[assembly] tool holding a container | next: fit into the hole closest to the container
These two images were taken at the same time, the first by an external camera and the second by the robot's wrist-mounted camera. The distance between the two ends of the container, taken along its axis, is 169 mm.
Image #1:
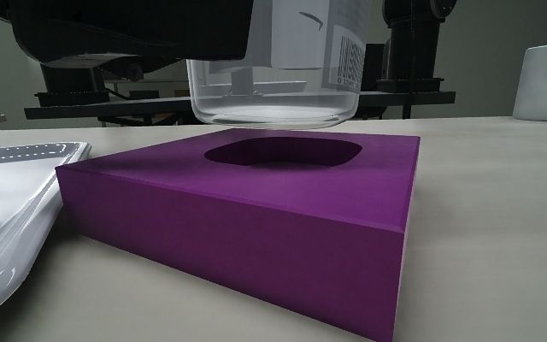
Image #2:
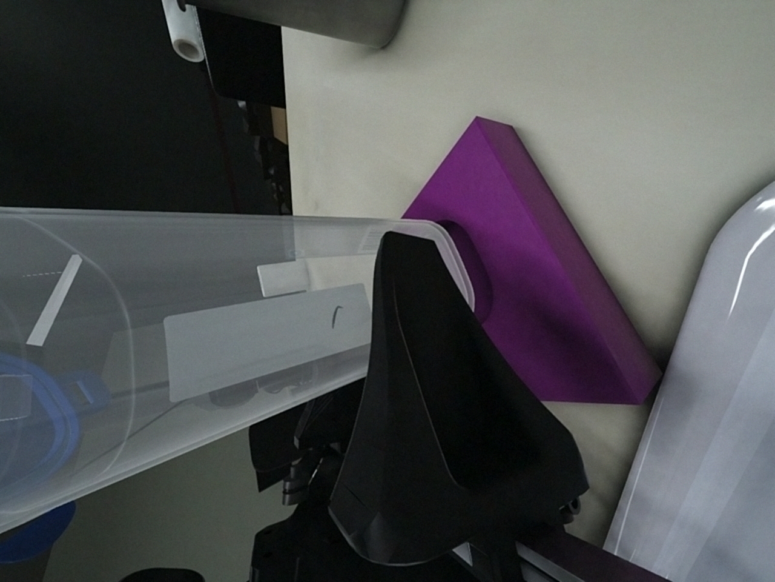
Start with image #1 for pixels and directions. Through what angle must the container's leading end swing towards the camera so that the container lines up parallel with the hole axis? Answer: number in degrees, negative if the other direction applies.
+1

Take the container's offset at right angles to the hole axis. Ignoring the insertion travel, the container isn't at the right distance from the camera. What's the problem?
It's too close to the camera.

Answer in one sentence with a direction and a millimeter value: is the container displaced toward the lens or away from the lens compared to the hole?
It is displaced 2.9 mm toward the lens.
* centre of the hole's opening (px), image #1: [284, 148]
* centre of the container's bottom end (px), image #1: [277, 119]
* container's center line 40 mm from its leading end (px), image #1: [278, 12]
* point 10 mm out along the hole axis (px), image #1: [284, 126]
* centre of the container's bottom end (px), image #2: [427, 285]
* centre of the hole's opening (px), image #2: [440, 281]
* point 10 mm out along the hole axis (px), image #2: [427, 284]
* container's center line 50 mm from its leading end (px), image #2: [338, 302]
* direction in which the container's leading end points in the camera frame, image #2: [0.86, -0.16, 0.49]
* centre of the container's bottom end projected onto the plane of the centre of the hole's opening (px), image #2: [445, 281]
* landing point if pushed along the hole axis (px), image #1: [277, 150]

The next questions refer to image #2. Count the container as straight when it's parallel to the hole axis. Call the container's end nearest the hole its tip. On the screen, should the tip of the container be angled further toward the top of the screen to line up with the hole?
Yes
